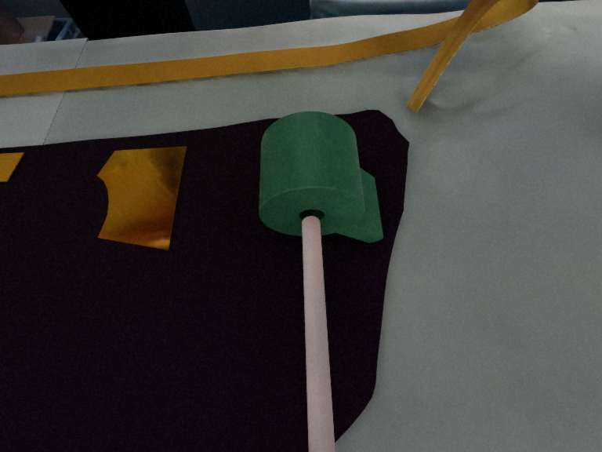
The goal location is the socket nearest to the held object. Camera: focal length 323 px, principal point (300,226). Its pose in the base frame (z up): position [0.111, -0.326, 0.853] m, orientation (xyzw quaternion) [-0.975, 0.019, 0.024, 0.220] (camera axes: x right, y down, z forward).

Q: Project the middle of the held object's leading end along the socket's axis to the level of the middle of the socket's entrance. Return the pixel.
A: (310,215)
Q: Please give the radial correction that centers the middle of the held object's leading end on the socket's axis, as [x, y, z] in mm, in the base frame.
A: [0.5, 0.0, 0.1]
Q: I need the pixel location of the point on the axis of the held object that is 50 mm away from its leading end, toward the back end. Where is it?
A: (315,326)
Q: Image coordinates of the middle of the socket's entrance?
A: (311,215)
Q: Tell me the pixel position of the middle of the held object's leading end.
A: (310,220)
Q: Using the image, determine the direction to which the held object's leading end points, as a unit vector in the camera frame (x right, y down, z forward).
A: [-0.02, -0.84, 0.54]
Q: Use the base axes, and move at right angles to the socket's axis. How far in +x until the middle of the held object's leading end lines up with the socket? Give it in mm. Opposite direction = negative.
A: 0.5
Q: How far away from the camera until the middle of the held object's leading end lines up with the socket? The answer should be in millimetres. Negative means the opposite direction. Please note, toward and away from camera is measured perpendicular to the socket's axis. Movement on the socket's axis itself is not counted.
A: -0.1
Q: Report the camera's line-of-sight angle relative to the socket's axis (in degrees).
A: 63°
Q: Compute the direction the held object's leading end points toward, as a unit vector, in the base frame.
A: [0.00, 0.99, -0.12]
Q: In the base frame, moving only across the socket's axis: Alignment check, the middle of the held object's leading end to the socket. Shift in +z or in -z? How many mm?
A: +z, 0.1 mm
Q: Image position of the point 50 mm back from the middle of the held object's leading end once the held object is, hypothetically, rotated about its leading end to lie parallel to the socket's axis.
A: (315,330)
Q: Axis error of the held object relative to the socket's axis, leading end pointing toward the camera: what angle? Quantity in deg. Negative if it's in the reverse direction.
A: -7
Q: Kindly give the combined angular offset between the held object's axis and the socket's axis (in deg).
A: 7°
